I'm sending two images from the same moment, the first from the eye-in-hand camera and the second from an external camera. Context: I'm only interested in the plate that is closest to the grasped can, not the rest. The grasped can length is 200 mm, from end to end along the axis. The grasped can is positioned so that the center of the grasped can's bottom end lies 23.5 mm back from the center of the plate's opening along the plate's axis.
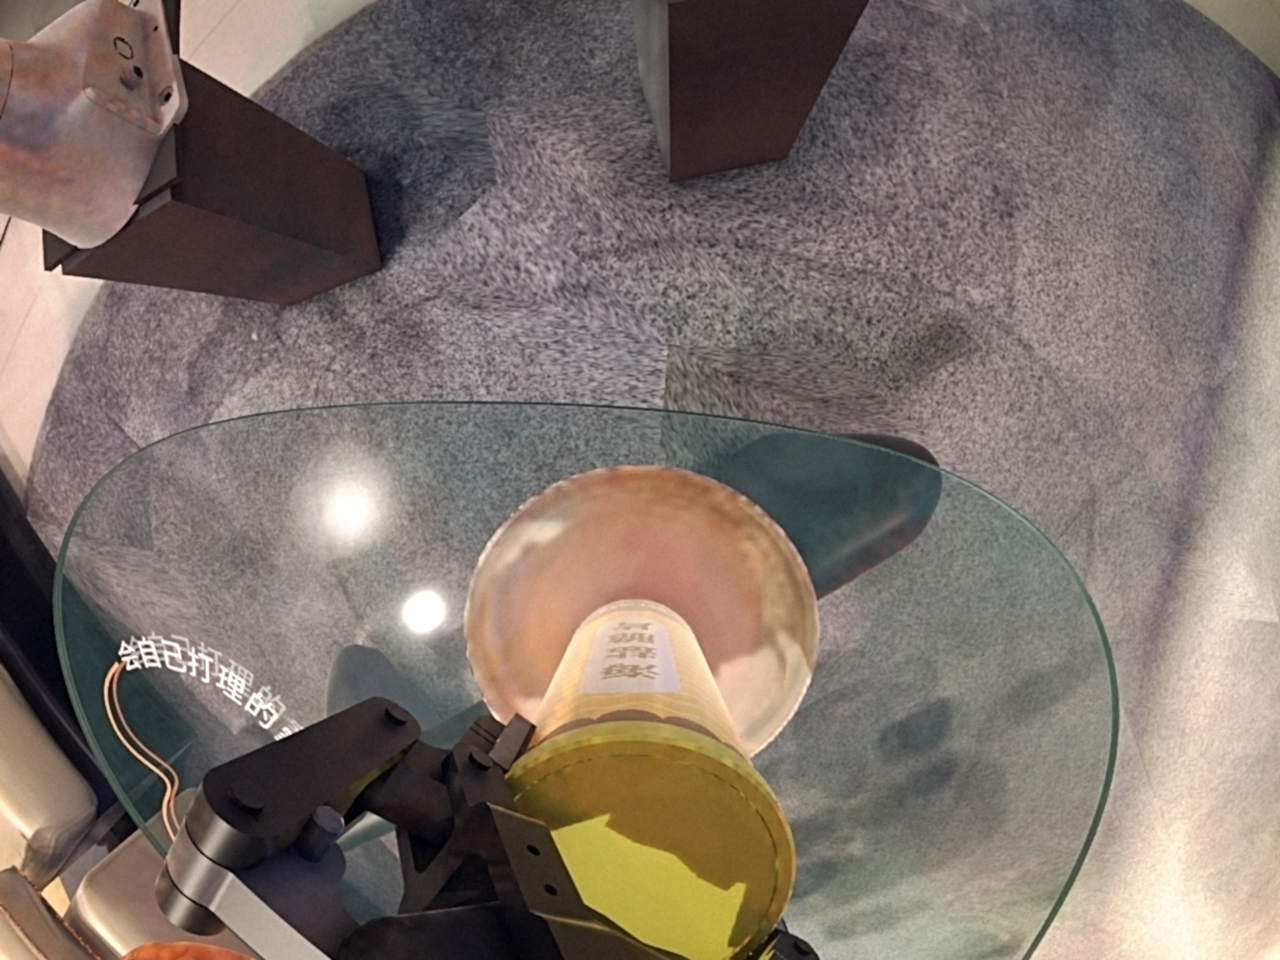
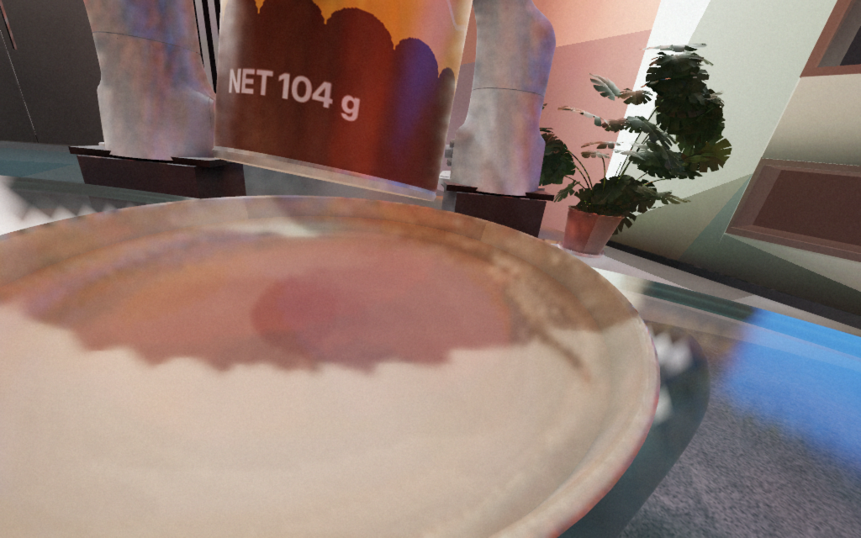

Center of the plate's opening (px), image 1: (639, 645)
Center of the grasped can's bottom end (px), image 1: (633, 664)
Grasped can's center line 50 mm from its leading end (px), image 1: (633, 691)
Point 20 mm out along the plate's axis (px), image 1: (637, 661)
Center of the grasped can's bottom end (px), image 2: (335, 182)
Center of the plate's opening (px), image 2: (340, 249)
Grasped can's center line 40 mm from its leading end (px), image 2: (352, 50)
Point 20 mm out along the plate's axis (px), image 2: (340, 193)
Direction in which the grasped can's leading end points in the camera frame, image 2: [-0.19, 0.96, 0.20]
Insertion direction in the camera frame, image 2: [-0.11, 0.92, 0.38]
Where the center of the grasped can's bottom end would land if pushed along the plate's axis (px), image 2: (336, 248)
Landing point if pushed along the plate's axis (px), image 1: (636, 645)
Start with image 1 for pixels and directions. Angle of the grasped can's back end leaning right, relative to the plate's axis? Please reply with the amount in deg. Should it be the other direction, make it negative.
2
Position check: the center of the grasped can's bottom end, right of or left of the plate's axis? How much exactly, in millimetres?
Left, 1.7 mm
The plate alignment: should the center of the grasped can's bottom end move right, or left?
Right
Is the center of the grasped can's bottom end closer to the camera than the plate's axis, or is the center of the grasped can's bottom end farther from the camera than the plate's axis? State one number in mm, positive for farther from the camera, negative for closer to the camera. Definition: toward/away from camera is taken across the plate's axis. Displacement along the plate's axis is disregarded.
0.3
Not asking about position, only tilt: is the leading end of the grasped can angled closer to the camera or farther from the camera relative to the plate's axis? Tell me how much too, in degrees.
Farther, 12°
